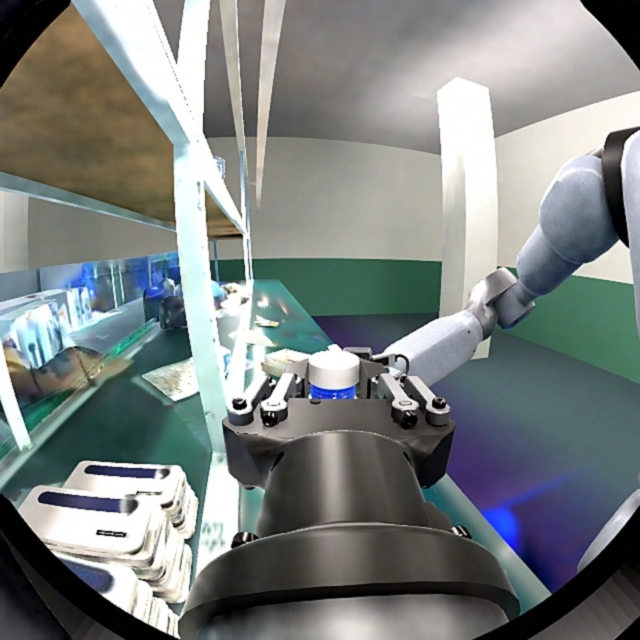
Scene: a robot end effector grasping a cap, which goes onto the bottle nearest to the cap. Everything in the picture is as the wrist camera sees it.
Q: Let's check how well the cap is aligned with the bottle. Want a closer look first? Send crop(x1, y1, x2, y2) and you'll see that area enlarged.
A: crop(300, 320, 400, 420)
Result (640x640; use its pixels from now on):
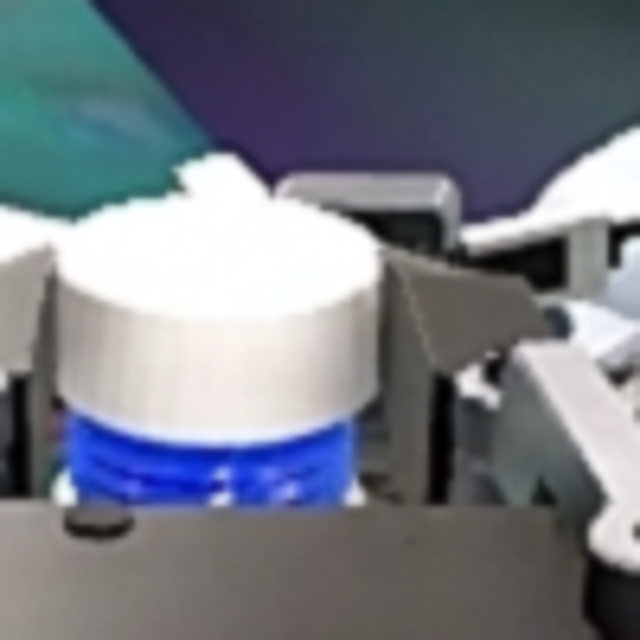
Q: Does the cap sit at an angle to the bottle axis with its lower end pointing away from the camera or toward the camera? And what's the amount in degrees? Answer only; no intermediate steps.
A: away, 2 deg
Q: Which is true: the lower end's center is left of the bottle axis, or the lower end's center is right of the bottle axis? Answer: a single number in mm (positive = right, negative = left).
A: 0.3
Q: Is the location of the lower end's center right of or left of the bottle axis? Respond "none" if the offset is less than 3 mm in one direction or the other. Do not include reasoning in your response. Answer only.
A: none
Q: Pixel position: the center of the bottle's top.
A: (211, 393)
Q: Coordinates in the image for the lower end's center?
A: (215, 374)
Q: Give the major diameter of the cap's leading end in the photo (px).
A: 332 px
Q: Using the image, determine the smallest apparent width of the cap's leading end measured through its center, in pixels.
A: 132 px
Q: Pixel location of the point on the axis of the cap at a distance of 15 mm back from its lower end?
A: (217, 247)
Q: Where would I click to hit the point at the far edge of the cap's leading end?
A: (216, 312)
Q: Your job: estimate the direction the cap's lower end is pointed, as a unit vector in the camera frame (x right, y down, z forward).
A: [-0.01, 0.97, 0.23]
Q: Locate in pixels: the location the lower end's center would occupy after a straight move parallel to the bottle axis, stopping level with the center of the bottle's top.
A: (214, 387)
